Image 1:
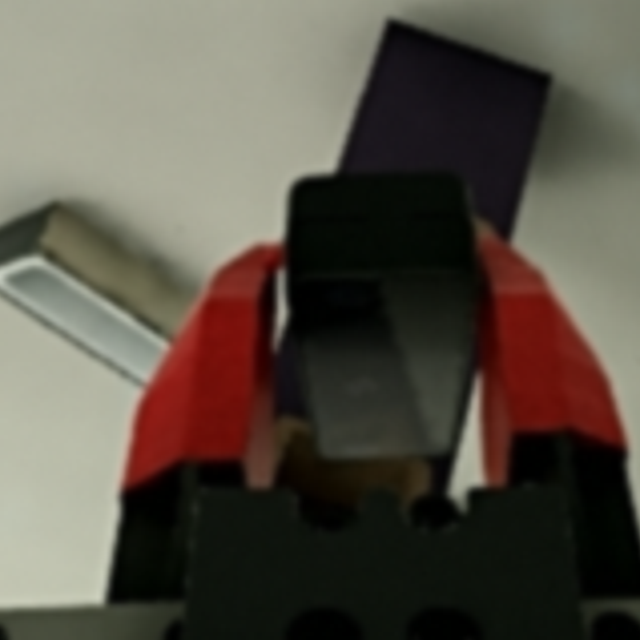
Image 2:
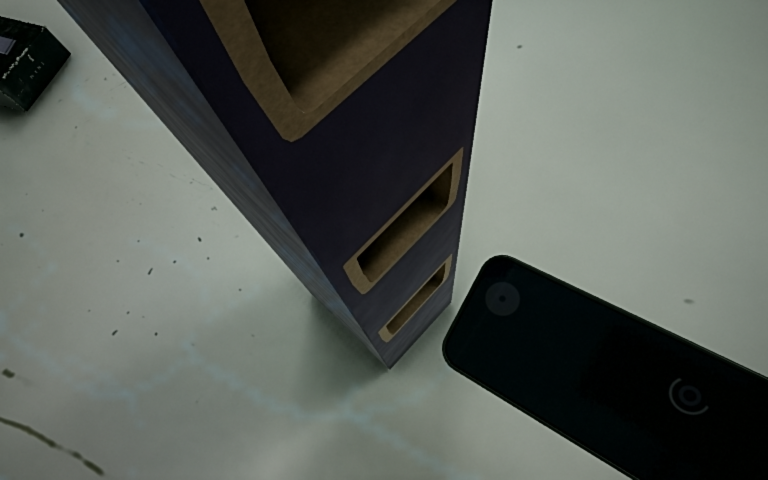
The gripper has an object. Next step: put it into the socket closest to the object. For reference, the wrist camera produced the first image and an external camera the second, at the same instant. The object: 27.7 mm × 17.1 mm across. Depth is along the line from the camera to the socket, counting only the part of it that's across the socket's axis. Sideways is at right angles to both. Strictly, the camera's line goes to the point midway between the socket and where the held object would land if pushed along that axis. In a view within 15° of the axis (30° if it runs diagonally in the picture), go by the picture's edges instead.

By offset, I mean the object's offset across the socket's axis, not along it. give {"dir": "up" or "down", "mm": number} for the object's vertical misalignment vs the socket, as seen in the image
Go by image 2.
{"dir": "down", "mm": 5.0}
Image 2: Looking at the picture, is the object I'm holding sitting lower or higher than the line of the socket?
lower
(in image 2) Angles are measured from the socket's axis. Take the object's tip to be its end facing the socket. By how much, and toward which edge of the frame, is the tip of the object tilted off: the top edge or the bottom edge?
11.7° toward the bottom edge
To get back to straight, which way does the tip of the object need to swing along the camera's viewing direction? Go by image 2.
Toward the camera
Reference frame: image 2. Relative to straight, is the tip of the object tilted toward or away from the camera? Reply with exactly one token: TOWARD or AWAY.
AWAY
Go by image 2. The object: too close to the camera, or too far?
Too far
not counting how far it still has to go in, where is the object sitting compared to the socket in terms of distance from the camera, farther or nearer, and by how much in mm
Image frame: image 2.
farther, 7.5 mm
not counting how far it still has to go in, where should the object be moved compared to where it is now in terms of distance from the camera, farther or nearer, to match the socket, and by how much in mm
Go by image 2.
nearer, 7.5 mm
